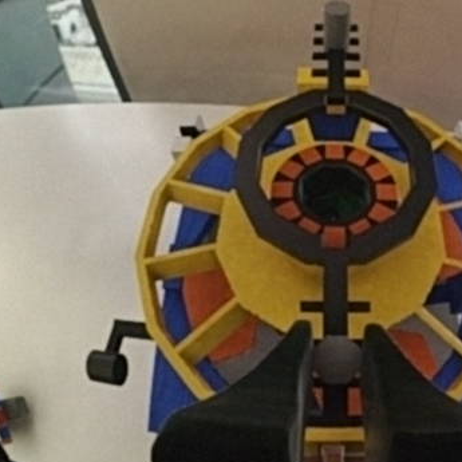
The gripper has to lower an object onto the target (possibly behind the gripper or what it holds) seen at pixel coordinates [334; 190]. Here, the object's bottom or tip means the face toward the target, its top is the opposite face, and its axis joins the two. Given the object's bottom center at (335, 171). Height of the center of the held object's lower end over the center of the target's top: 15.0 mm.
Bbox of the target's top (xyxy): [270, 142, 398, 248]
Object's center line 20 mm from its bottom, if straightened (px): (338, 139)
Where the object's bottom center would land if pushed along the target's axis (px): (334, 191)
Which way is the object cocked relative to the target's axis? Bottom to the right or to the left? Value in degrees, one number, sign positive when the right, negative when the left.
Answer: 1
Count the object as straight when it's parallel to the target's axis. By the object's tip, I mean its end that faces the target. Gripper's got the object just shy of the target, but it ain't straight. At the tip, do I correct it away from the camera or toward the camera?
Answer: Toward
